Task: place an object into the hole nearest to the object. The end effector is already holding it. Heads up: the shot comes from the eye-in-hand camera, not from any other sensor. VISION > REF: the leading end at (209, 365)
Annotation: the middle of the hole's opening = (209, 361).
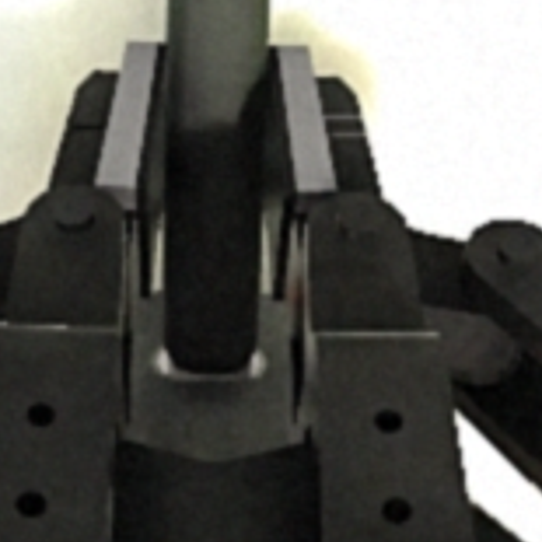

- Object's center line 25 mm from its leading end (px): (212, 249)
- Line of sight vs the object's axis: 55°
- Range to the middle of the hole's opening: 15.8 cm
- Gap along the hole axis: 2.0 mm
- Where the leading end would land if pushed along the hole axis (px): (209, 373)
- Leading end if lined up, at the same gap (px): (209, 353)

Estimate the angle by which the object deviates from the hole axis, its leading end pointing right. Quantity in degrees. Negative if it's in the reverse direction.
0

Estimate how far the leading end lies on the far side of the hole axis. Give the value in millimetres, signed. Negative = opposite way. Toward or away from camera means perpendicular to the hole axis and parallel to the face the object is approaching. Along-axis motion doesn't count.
-4.2
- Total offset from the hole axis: 4.2 mm
